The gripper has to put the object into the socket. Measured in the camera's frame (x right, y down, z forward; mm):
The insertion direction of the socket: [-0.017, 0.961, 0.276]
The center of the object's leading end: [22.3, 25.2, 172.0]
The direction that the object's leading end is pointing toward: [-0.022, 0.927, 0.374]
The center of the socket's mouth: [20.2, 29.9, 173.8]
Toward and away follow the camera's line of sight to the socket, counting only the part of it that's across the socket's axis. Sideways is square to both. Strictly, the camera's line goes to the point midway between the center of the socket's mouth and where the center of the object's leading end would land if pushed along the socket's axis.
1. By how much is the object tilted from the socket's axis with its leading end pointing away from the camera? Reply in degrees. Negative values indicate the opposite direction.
+6

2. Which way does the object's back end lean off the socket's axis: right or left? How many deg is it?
1° right

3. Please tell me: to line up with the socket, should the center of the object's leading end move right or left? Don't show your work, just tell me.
Left
